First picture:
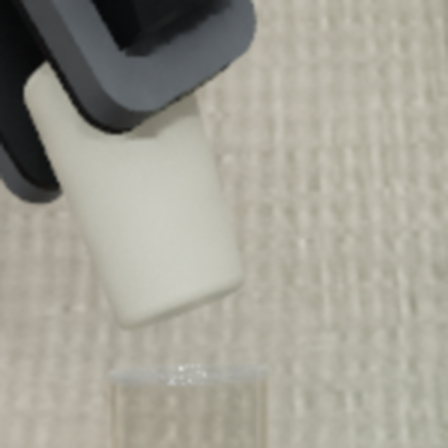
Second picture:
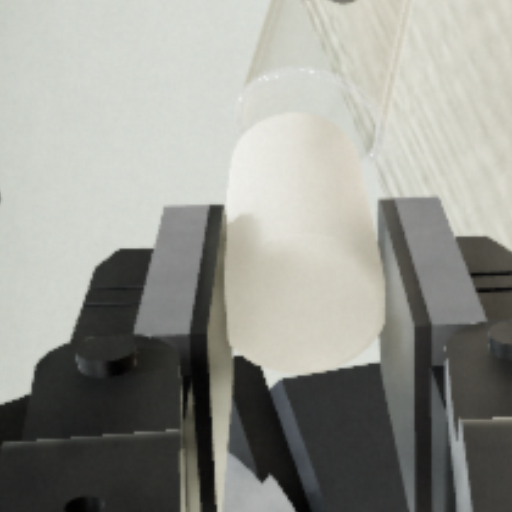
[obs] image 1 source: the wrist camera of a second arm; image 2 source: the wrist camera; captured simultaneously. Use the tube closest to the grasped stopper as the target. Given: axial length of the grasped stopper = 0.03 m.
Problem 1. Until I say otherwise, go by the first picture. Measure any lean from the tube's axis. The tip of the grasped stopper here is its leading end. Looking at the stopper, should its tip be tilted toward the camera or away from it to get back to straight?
away
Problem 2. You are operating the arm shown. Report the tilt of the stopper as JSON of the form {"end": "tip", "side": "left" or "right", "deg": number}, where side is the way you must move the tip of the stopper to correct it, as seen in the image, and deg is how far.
{"end": "tip", "side": "left", "deg": 18}
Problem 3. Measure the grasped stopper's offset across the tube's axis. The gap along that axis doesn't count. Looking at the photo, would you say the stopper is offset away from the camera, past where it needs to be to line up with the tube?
No
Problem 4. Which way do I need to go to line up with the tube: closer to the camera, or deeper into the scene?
Deeper into the scene.
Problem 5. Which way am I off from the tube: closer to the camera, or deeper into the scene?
Closer to the camera.
